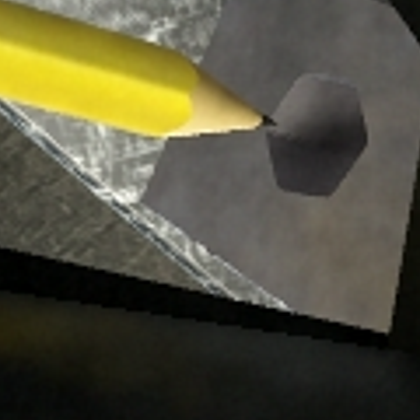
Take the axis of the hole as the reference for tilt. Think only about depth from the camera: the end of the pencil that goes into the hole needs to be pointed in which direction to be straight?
Toward the camera
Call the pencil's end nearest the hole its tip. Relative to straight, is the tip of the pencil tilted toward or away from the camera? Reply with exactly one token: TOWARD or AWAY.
AWAY
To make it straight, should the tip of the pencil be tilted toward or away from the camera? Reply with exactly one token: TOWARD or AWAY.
TOWARD
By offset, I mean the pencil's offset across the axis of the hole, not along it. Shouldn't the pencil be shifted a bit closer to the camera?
Yes
